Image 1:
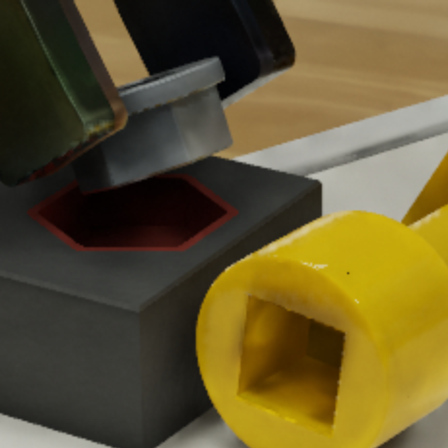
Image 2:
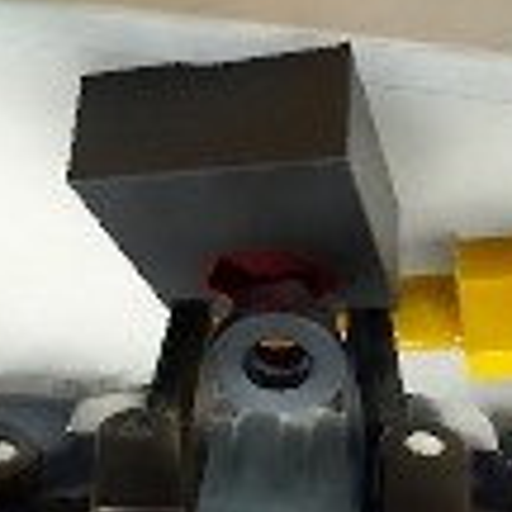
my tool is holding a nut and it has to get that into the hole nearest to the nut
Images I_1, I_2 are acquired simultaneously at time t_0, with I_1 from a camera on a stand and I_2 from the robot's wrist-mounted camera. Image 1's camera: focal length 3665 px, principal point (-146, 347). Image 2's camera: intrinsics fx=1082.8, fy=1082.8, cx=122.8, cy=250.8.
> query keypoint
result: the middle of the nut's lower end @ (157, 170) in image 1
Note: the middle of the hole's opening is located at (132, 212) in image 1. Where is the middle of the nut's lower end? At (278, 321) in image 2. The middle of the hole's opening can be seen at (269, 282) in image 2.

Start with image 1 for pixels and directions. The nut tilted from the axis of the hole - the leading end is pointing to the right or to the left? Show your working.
Leading end at (157, 170)
10 mm back along its center line: (133, 98)
If it were straight, that would be at (156, 100)
The difference has a component of 22.0 px to the left
At about 7.67 px/mm, that's 22.0 / 7.67 = 2.9 mm
Its back end leans asin(2.9 / 10) = 17° that way, so its leading end points to the right
Answer: Right
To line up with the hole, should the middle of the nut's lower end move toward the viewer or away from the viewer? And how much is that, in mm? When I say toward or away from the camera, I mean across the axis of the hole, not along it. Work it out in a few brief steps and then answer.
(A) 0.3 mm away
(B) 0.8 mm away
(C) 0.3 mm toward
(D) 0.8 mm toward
Image 1: leading end at (157, 170), hole at (132, 212)
Image 2: leading end at (278, 321), hole at (269, 282)
Let g be the gap along the axis, d the offset away from image 1's camera, and s the offset to the right in image 1
s ≈ 3.5 mm
In image 1 it looks 5.4 mm out along the axis: 0.91 g + 0.42 d = 5.4
In image 2 it looks 7.0 mm out along the axis: 0.91 g - 0.31 d + 0.28 s = 7.0
Solving: g = 6.3 mm, d = -0.8 mm
Answer: B
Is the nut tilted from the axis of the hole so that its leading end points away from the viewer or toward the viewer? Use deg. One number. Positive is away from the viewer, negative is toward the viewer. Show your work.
If it were straight, the nut would be seen about 66° from end-on
It's seen about 87° from end-on
Its back end leans 87 - 66 = 21° away from the viewer, so its leading end points toward the viewer
Answer: -21
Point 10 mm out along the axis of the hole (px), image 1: (130, 143)
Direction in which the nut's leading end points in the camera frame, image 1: [0.32, 0.94, 0.07]
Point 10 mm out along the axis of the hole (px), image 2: (266, 333)
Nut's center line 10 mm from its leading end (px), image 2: (277, 358)
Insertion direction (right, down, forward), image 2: [0.11, -0.90, 0.43]
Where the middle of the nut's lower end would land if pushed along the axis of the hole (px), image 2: (279, 289)
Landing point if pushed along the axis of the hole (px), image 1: (159, 214)
